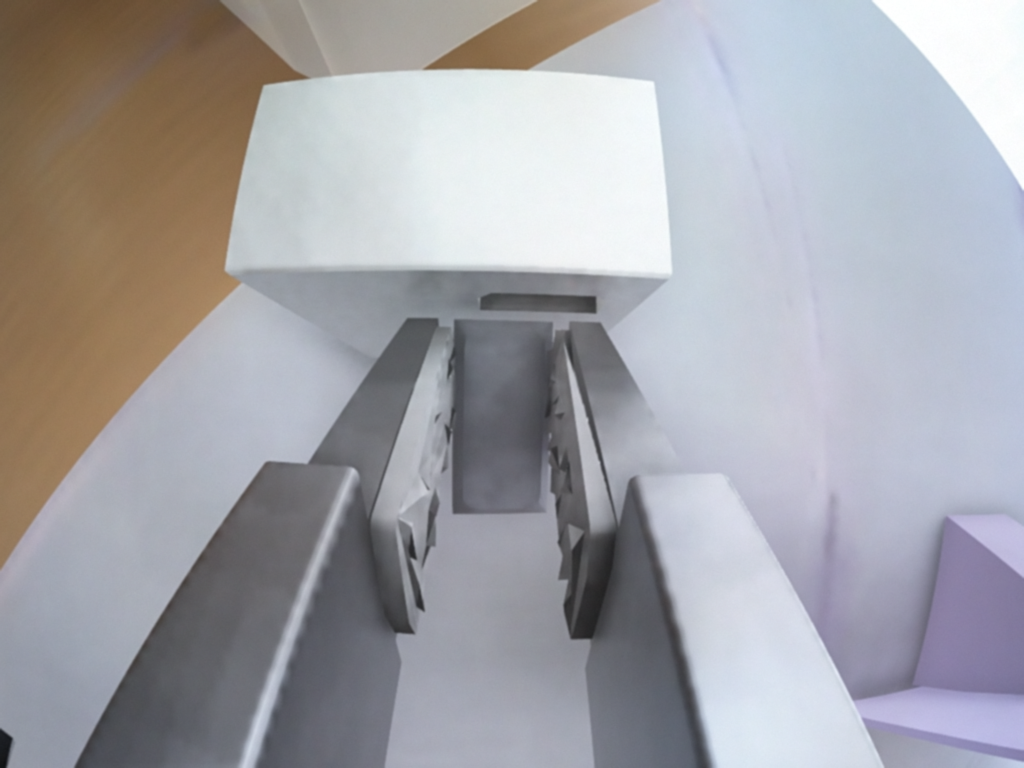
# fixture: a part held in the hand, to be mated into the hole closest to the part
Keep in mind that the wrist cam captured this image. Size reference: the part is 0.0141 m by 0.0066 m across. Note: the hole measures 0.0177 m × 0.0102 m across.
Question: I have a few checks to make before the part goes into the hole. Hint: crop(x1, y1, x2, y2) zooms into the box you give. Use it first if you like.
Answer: crop(340, 220, 720, 600)
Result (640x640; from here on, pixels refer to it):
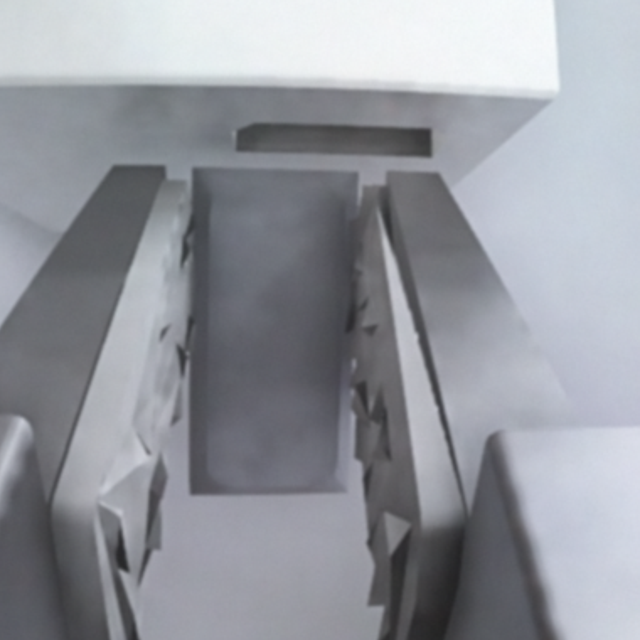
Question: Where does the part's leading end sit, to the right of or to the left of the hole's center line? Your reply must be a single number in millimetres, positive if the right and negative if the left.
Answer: -5.4
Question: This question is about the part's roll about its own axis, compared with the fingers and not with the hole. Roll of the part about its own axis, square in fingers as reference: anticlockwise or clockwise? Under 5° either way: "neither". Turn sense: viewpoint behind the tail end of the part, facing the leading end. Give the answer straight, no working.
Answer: Clockwise
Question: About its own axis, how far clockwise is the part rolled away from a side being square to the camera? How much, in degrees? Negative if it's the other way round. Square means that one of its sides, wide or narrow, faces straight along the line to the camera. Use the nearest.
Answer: 7
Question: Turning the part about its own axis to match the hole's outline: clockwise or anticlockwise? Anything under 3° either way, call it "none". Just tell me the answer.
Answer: Anticlockwise
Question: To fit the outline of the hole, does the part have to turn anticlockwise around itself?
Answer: Yes
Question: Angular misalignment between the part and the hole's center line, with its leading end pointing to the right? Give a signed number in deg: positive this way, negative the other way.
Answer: 0
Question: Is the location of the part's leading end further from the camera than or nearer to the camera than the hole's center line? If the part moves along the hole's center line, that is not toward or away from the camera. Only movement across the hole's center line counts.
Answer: Further
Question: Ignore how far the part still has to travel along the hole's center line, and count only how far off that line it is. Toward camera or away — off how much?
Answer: 2.2 mm away from the camera.
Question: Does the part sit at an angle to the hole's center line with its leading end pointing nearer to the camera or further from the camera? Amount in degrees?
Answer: 10° nearer
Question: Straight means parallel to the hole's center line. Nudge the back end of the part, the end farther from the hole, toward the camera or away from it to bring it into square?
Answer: Toward the camera
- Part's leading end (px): (274, 169)
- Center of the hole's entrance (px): (339, 140)
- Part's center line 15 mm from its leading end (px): (270, 343)
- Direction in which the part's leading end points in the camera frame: [0.02, -1.00, -0.08]
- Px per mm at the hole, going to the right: 12.0
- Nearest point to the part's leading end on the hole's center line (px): (339, 165)
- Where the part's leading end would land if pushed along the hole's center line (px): (275, 145)
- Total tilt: 10°
